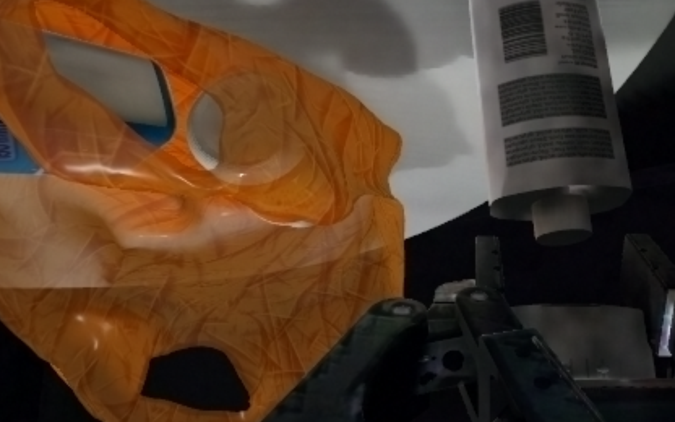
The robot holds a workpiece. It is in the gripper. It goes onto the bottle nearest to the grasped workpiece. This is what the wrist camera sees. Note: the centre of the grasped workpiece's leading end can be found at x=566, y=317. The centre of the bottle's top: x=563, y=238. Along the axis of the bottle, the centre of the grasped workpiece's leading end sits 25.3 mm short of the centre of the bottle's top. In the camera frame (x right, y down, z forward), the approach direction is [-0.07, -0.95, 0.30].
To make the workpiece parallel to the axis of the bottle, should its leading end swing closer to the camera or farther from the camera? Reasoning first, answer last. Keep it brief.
If it were straight, the workpiece would be seen about 83° from end-on
It's seen about 74° from end-on
Its tail end leans 83 - 74 = 9° closer to the camera, so its leading end points farther from the camera
=> Closer

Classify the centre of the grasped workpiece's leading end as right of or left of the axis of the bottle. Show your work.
Leading end at x=566, y=317, bottle at x=563, y=238
Gap along the axis ≈ 25.3 mm
Pushed straight on, it lands at x=555, y=239
Its miss has a component of 8.4 px left
Scale that way ≈ 3.17 px/mm
Offset = 8.4 / 3.17 = 2.6 mm
=> Left

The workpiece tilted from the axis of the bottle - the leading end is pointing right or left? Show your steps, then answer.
Leading end at x=566, y=317
10 mm back along its center line: x=568, y=350
If it were straight, that would be at x=570, y=350
The difference has a component of 2.0 px left
At about 3.4 px/mm, that's 2.0 / 3.4 = 0.6 mm
Its tail end leans asin(0.6 / 10) = 3° that way, so its leading end points right
=> Right
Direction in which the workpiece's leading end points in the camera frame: [0.02, -0.91, 0.42]
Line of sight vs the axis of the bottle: 74 degrees
